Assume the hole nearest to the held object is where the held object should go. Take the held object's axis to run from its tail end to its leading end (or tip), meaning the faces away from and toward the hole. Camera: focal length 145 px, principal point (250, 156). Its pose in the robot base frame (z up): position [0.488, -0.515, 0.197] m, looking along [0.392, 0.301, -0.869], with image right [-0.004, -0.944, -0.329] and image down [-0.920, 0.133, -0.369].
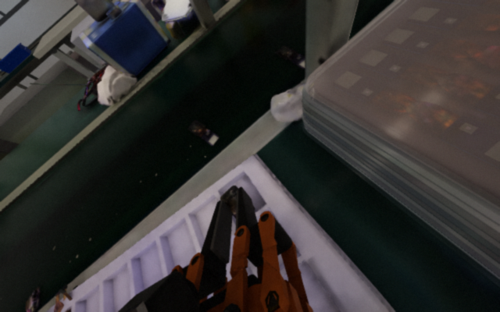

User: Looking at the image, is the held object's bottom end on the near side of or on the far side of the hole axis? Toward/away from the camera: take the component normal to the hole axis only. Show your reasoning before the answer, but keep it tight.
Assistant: Leading end at (237, 203), hole at (240, 196)
Gap along the axis ≈ 13.2 mm
Pushed straight in, it lands at (241, 204)
Its miss has a component of 3.1 px to the near side
Scale that way ≈ 0.71 px/mm
Offset = 3.1 / 0.71 = 4.4 mm
Final answer: Near side
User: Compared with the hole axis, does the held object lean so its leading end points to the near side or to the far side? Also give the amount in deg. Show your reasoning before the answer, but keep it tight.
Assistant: Leading end at (237, 203)
10 mm back along its center line: (235, 205)
If it were straight, that would be at (233, 202)
The difference has a component of 1.9 px to the near side
At about 0.79 px/mm, that's 1.9 / 0.79 = 2.4 mm
Its tail end leans asin(2.4 / 10) = 14° that way, so its leading end points to the far side
Final answer: Far side, 14°
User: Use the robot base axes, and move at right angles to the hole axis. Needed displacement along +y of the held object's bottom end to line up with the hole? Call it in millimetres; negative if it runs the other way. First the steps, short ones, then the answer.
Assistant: Move toward the bottom of the picture ≈ -8.7 mm, along [-0.96, 0.26, 0.00]
Move to the far side ≈ 4.4 mm, along [0.26, 0.96, 0.00]
y: -8.7 × 0.26 + 4.4 × 0.96 = 2.0 mm
Final answer: +2.0
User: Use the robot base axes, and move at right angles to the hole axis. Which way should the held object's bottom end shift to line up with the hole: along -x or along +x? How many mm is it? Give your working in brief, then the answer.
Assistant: Move toward the bottom of the picture ≈ -8.7 mm, along [-0.96, 0.26, 0.00]
Move to the far side ≈ 4.4 mm, along [0.26, 0.96, 0.00]
x: -8.7 × -0.96 + 4.4 × 0.26 = 9.5 mm
Final answer: +x, 9.5 mm
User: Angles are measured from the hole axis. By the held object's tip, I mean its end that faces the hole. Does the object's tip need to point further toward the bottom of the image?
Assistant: Yes
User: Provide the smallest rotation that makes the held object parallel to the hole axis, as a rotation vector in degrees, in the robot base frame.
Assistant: [-9, 19, 0]
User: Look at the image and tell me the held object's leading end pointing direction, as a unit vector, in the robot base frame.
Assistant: [0.33, 0.15, -0.93]
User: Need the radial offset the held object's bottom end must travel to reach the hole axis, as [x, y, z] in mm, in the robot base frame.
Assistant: [9.5, 1.9, 0.0]
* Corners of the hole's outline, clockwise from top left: (217, 190), (243, 170), (266, 203), (236, 227)
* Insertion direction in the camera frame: [0.33, 0.37, 0.87]
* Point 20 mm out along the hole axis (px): (233, 194)
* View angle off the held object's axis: 20°
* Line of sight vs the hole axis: 24°
